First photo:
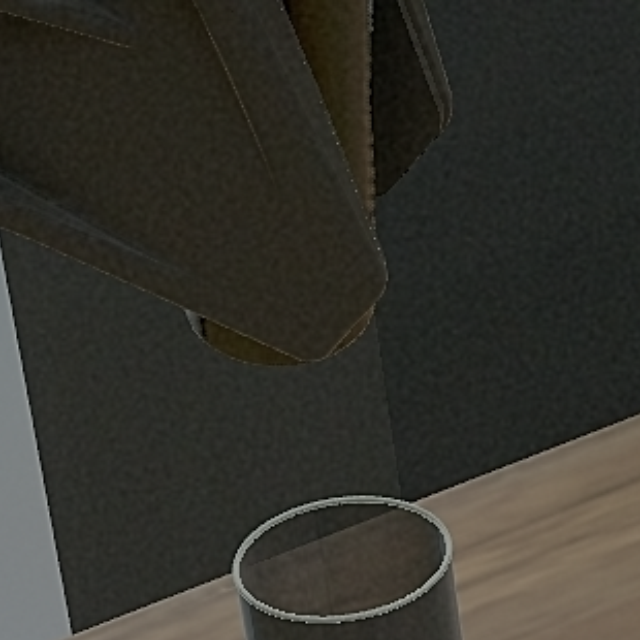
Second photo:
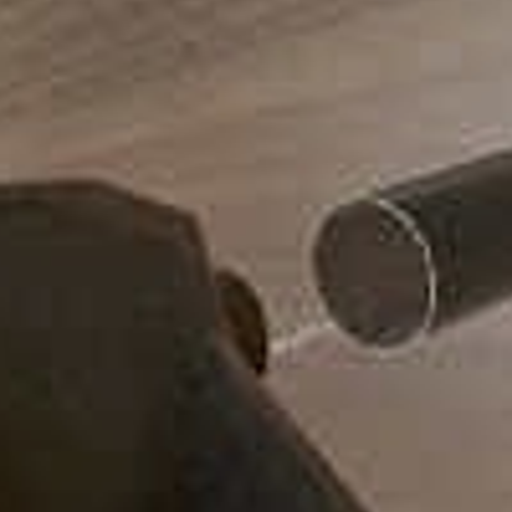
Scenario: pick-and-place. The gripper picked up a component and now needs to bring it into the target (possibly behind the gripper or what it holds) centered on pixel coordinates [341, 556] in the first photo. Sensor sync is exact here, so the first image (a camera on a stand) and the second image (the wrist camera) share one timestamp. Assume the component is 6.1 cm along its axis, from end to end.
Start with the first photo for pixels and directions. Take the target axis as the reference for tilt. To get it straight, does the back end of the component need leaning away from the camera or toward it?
Away from the camera
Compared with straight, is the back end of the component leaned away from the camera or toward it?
Toward the camera
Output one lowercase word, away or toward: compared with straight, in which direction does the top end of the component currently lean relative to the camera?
toward
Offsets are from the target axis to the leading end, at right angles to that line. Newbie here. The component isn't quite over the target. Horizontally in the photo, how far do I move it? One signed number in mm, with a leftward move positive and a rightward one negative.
-1.9 mm
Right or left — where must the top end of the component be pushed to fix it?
It must be pushed to the left.
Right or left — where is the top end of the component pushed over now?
It is pushed over to the right.
